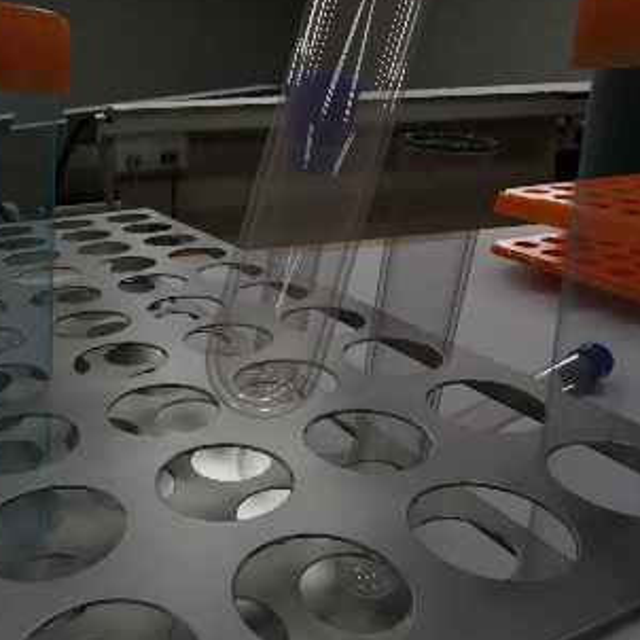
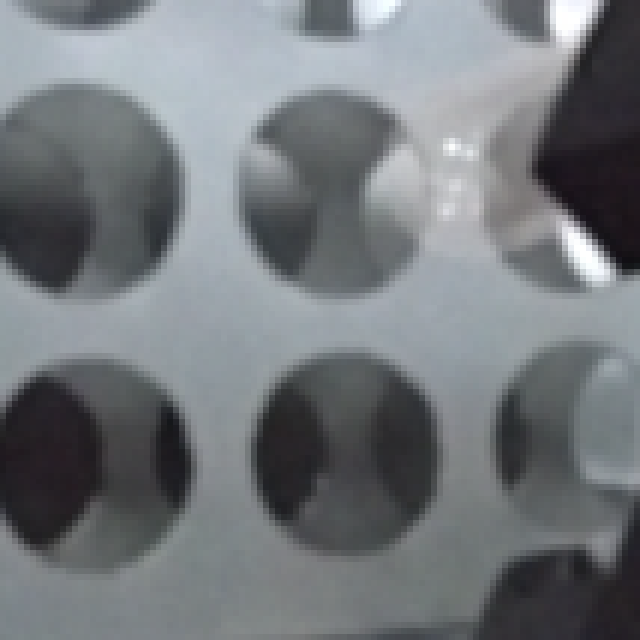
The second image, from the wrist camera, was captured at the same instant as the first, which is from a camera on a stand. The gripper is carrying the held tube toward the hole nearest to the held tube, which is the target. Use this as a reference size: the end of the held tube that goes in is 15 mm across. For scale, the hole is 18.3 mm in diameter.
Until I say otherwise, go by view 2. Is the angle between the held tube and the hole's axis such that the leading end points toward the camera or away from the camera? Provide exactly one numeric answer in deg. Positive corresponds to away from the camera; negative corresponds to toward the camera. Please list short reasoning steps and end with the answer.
If it were straight, the held tube would be seen about 24° from end-on
It's seen about 52° from end-on
Its rear end leans 52 - 24 = 28° away from the camera, so its leading end points toward the camera
Answer: -28
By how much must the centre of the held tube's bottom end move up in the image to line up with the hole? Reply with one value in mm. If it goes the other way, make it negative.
1.4
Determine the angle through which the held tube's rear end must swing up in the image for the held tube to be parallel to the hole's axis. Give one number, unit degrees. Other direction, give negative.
-7
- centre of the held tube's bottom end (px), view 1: (246, 416)
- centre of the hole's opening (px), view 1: (224, 479)
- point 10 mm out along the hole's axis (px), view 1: (222, 414)
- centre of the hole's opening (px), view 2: (335, 195)
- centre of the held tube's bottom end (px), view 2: (408, 195)
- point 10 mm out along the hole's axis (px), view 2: (377, 185)
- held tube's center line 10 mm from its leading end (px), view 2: (495, 160)
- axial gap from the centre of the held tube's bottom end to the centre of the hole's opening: 9.3 mm
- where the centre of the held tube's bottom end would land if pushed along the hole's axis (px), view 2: (368, 203)
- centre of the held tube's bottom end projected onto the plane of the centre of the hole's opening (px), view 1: (247, 476)
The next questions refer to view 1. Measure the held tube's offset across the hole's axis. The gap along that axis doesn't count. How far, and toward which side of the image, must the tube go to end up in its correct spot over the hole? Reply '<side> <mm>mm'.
left 3.1mm
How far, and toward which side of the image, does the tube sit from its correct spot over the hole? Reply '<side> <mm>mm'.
right 3.1mm
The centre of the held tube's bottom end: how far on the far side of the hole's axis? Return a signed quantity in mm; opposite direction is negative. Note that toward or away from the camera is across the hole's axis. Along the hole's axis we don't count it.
0.7
